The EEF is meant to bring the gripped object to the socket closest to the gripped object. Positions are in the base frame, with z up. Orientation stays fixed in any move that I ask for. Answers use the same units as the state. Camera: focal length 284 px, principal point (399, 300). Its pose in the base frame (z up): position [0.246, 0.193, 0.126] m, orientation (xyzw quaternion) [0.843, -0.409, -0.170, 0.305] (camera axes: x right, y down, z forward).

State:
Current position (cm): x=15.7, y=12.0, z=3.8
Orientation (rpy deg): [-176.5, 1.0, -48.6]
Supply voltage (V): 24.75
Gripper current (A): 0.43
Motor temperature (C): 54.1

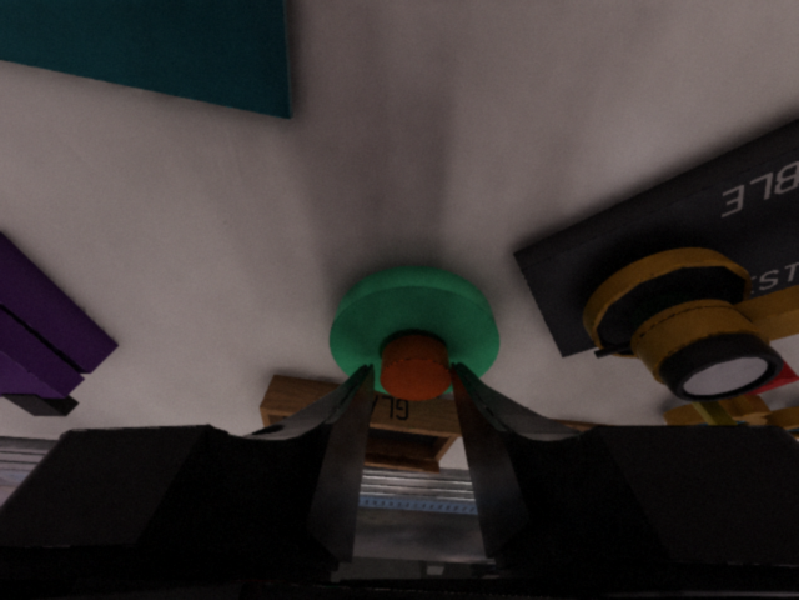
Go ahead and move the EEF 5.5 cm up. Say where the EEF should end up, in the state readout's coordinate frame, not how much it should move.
x=15.7, y=12.0, z=9.3
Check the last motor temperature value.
54.1 C
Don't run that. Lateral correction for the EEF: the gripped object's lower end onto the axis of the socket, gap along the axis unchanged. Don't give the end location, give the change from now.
x=0.2, y=0.3, z=0.0
